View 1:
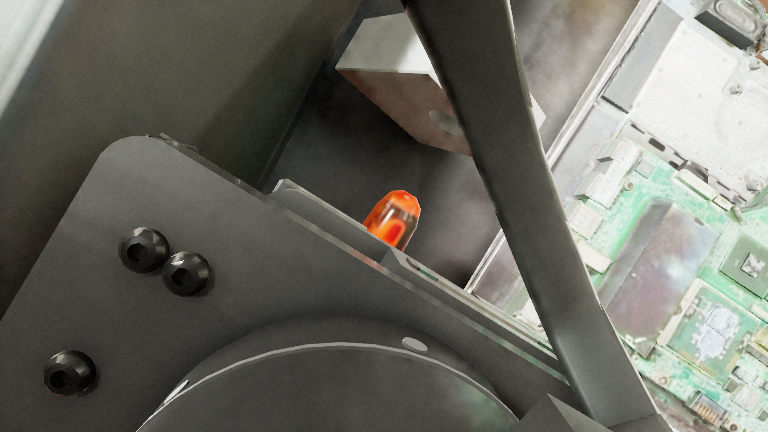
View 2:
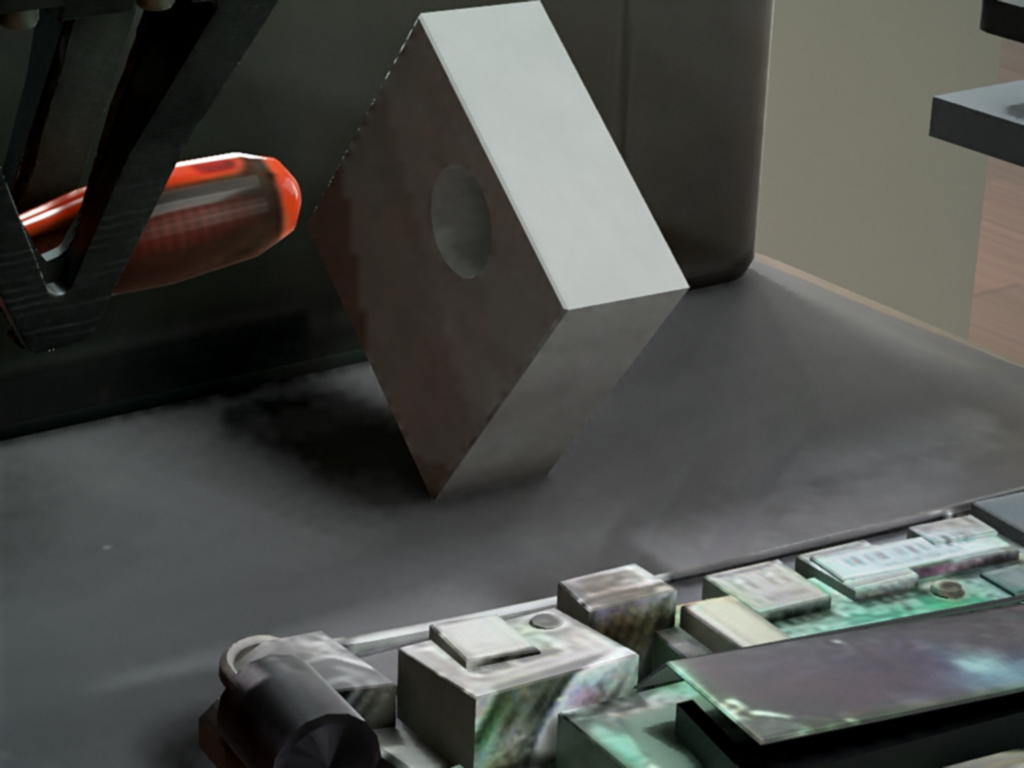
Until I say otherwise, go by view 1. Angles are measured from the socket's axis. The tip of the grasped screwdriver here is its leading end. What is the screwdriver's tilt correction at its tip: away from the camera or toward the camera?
The tip needs 6° away from the camera.
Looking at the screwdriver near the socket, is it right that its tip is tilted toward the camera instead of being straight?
Yes
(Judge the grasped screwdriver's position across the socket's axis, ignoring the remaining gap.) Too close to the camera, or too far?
Too close.
